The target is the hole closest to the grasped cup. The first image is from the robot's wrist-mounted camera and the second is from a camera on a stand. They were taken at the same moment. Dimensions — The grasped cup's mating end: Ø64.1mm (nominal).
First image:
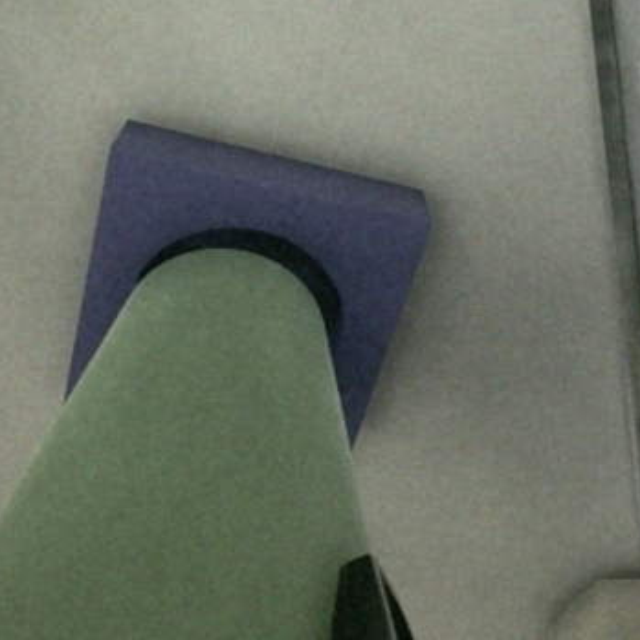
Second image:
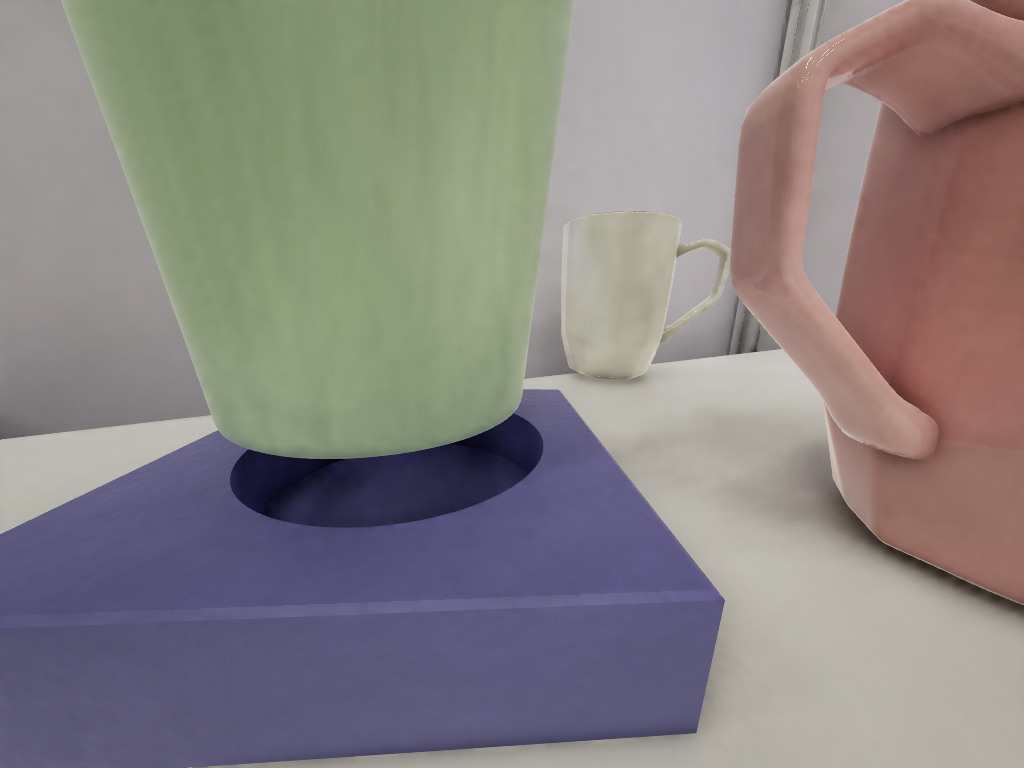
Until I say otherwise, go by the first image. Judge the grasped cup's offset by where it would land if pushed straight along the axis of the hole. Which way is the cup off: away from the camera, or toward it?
toward

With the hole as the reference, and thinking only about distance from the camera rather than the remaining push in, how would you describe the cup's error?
Closer to the camera than the target
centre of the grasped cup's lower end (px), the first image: [224, 333]
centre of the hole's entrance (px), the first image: [235, 323]
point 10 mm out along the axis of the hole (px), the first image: [232, 342]
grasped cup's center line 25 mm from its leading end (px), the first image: [214, 389]
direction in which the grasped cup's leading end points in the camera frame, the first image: [0.01, -0.35, 0.94]
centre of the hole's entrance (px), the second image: [406, 438]
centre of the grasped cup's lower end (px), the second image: [389, 403]
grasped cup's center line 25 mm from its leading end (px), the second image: [382, 292]
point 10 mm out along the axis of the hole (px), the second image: [404, 399]
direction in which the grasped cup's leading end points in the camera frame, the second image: [-0.02, 0.97, 0.24]
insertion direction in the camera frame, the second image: [-0.02, 0.97, 0.24]
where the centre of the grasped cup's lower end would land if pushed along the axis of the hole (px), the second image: [392, 443]
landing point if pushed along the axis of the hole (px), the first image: [227, 314]

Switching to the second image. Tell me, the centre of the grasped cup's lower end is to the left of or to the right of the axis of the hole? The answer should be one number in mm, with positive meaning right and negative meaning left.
-3.4

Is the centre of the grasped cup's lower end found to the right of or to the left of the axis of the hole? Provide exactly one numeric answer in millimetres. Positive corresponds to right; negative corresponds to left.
-3.4
